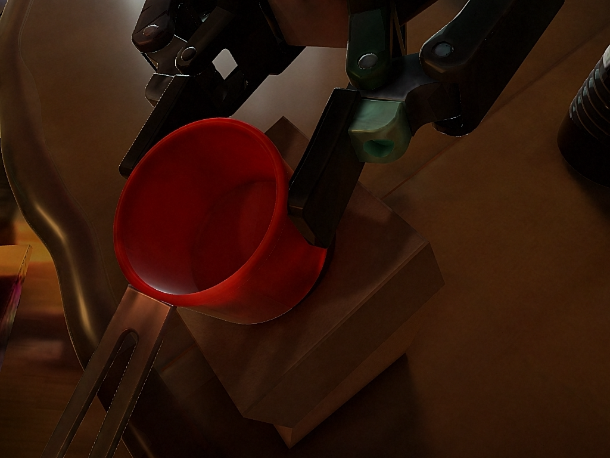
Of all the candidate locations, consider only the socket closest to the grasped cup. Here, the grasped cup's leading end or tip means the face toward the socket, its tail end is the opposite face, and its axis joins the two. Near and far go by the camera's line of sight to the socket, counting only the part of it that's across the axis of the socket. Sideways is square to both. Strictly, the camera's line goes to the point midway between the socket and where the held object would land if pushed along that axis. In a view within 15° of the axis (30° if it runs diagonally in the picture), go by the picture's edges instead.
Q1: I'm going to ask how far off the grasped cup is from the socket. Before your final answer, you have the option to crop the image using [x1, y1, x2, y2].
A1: [120, 30, 460, 370]
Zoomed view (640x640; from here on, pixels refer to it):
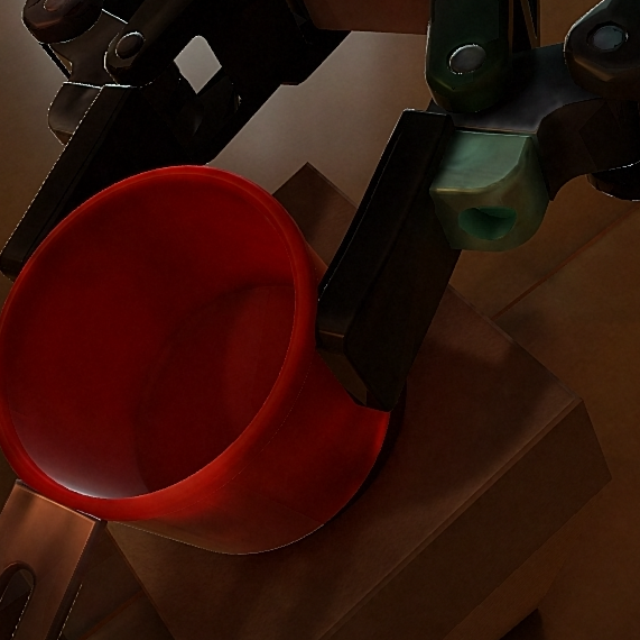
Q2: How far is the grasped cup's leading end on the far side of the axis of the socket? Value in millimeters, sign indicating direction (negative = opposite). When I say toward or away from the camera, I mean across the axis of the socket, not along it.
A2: -2.8
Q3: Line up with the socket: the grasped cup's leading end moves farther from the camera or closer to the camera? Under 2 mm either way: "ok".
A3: Farther
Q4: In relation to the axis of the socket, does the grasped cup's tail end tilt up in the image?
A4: No
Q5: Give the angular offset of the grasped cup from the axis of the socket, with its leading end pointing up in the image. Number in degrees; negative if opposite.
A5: 4
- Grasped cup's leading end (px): (256, 408)
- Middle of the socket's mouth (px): (268, 406)
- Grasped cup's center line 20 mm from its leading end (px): (195, 368)
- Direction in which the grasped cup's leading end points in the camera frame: [0.37, 0.33, 0.87]
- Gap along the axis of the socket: 6.2 mm
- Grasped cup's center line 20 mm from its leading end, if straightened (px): (198, 357)
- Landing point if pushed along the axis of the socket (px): (271, 422)
